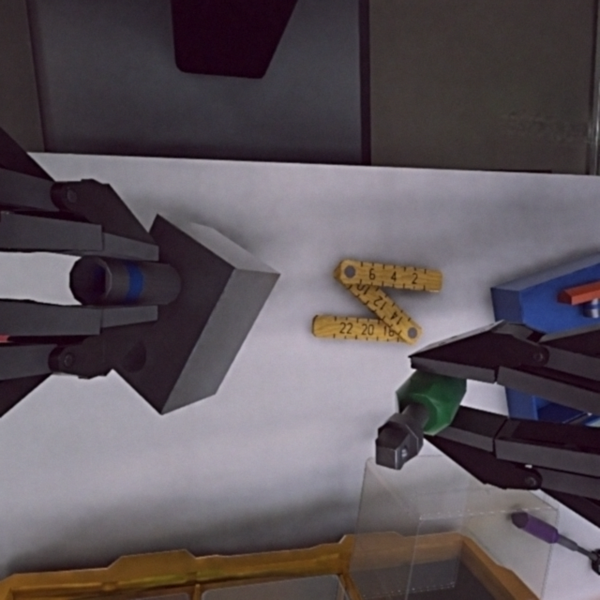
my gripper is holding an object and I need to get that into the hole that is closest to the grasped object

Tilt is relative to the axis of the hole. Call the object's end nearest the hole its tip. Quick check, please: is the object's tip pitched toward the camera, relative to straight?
No
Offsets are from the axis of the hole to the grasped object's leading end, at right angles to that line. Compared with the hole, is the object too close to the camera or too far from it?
Too close
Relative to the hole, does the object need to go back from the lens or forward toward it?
Back from the lens, 2.5 mm.
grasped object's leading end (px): [163, 284]
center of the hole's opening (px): [164, 284]
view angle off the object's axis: 34 degrees
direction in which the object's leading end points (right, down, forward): [0.25, -0.01, 0.97]
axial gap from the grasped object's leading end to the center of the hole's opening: 3.2 mm
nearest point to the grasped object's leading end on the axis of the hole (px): [159, 284]
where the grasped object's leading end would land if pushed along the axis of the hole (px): [168, 284]
